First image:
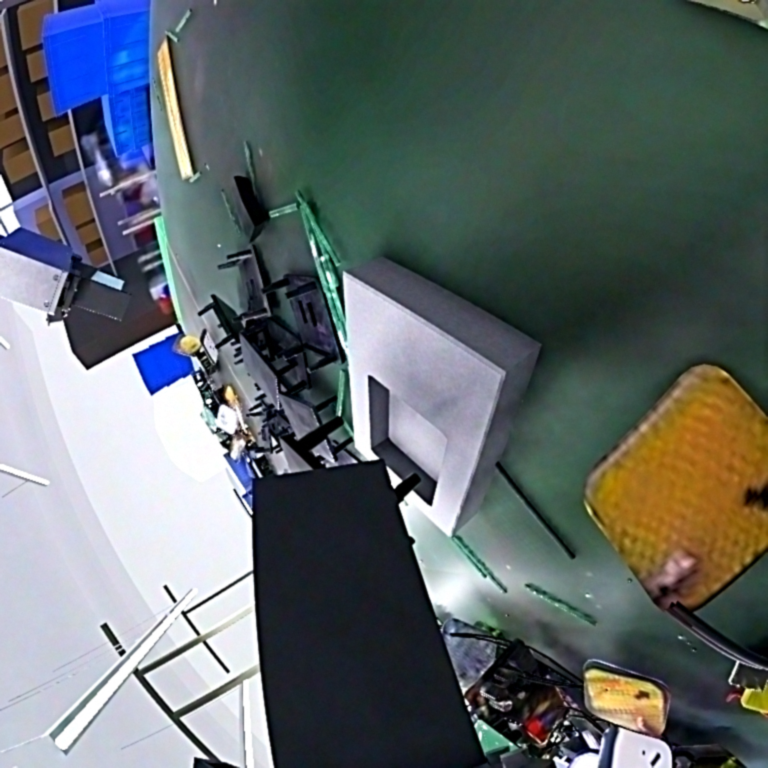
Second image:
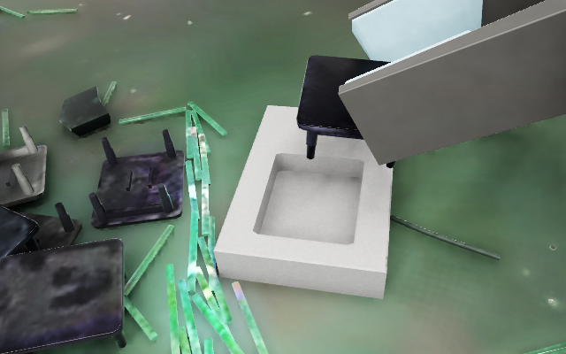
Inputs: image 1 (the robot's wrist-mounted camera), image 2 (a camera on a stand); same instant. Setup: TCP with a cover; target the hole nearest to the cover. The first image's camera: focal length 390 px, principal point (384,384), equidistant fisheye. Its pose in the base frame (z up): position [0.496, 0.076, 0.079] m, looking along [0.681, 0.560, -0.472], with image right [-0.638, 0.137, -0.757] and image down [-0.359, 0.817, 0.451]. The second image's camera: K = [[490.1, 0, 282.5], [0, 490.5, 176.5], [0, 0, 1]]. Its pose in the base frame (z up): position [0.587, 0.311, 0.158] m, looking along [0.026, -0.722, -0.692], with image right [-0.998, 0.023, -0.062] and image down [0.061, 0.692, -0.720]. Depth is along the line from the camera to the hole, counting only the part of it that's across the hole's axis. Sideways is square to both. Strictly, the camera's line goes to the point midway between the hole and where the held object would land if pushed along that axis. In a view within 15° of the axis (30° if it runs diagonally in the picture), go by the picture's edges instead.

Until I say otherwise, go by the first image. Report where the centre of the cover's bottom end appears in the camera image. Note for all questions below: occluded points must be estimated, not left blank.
(378,484)

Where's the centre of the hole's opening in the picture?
(401,445)

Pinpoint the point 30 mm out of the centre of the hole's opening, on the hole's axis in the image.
(336,490)

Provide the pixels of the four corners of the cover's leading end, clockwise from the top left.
(336,412), (421,476), (415,544), (350,488)

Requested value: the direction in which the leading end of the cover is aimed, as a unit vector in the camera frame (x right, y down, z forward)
[0.70, -0.49, 0.51]

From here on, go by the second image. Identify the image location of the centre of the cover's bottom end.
(352,129)

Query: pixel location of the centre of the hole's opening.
(311,194)

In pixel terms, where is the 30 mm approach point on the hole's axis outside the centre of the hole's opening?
(309,136)

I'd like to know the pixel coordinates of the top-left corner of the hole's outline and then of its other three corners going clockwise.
(276,152), (364,159), (354,245), (251,233)

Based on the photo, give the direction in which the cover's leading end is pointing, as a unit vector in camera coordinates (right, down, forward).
[-0.01, 0.71, 0.71]

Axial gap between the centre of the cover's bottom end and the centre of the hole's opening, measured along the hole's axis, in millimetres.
23 mm

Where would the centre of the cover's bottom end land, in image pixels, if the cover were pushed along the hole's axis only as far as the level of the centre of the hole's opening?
(350,172)

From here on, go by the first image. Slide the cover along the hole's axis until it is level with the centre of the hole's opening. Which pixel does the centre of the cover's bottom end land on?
(432,444)

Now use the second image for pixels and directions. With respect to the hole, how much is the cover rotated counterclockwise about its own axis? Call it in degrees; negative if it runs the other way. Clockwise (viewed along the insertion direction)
+3.0

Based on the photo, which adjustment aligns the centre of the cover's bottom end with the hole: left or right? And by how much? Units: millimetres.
Left, 16 mm

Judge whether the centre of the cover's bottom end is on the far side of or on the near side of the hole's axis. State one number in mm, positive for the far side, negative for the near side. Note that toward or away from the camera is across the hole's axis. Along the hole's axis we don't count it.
+13

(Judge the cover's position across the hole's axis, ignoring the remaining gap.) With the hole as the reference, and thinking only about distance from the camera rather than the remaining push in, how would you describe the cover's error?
Further from the camera than the target

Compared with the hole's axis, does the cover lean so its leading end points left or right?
Left

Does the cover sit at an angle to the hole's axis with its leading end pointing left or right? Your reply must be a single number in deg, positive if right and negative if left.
-4.4
